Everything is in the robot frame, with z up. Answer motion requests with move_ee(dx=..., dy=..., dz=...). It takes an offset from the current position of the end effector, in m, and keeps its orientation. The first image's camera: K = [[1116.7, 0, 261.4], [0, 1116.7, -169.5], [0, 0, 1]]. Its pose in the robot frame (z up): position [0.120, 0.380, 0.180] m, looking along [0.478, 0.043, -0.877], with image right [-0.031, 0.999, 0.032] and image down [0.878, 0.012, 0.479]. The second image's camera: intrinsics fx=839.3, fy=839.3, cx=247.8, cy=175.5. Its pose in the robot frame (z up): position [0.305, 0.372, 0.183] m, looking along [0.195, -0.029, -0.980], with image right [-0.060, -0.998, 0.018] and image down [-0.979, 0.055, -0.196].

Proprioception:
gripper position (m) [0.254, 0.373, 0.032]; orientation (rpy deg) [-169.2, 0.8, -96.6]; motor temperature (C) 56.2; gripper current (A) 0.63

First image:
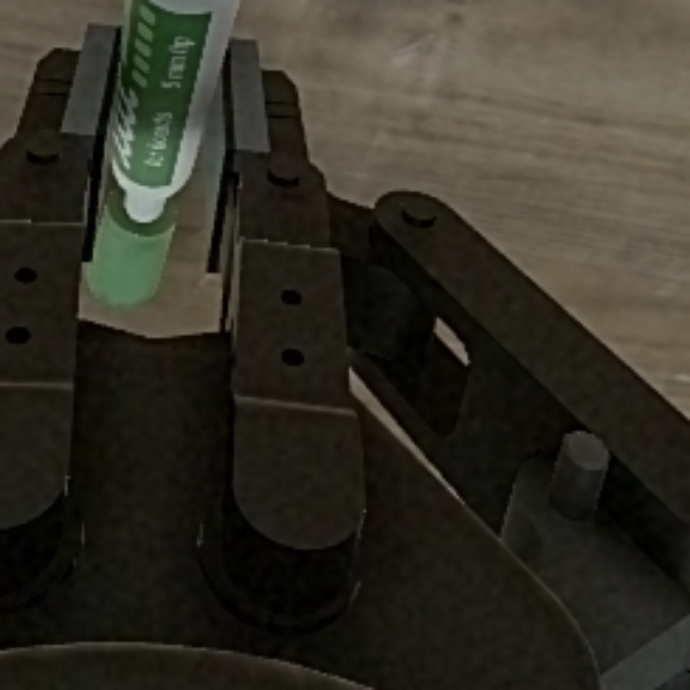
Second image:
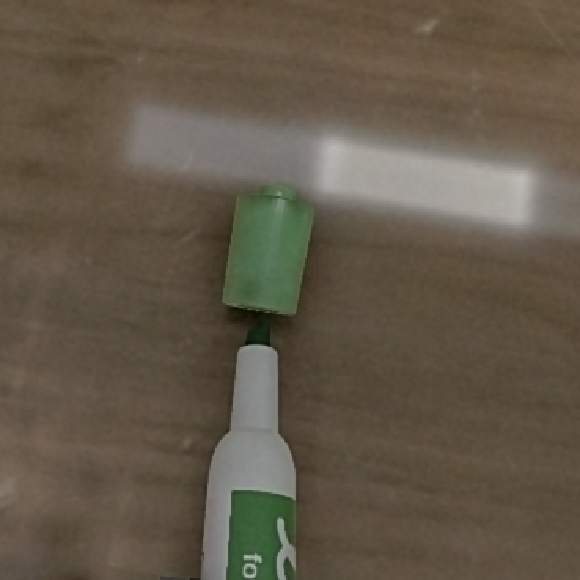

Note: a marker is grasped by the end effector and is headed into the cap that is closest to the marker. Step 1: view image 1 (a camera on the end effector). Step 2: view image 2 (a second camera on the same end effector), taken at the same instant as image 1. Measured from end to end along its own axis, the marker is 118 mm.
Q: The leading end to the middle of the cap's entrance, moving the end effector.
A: move_ee(dx=0.002, dy=0.001, dz=-0.005)
